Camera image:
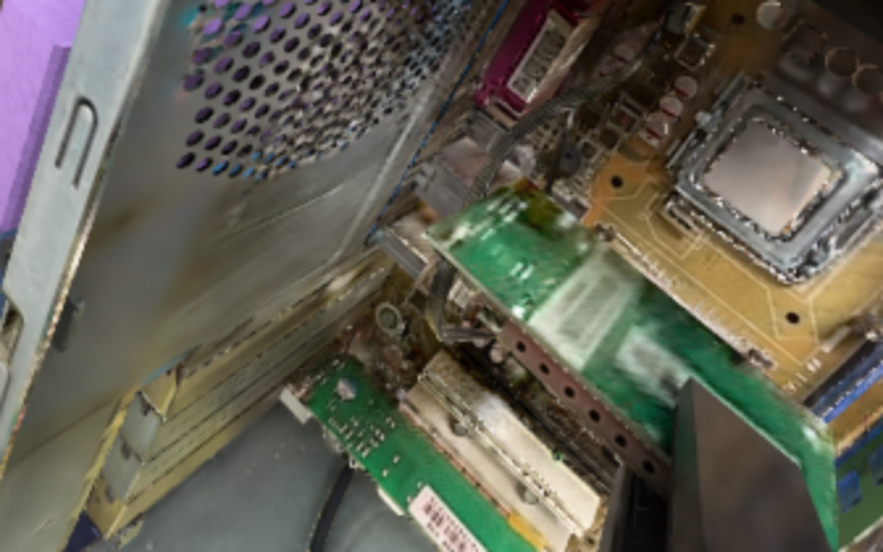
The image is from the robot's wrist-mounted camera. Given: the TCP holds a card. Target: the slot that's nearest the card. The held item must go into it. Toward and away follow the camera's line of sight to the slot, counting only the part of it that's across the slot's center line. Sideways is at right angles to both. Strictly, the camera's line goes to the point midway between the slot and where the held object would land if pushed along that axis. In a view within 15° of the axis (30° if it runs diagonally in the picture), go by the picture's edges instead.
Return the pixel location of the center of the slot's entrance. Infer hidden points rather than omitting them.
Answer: (299, 77)

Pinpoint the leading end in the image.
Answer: (472, 211)

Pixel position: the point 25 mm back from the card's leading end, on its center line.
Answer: (550, 280)

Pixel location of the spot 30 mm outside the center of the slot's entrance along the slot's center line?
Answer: (376, 143)

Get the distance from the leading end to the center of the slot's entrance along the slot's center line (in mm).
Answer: 61.7

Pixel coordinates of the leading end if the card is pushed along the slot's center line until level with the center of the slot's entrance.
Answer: (304, 67)

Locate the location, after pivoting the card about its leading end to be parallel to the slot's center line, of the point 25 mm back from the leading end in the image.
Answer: (551, 279)

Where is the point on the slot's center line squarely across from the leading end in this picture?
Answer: (466, 221)

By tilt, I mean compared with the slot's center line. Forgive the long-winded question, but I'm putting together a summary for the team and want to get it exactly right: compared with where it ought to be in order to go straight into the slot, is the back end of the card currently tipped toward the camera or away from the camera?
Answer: Toward

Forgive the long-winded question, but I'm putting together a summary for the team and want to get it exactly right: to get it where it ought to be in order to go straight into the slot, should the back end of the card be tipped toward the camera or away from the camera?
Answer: Away
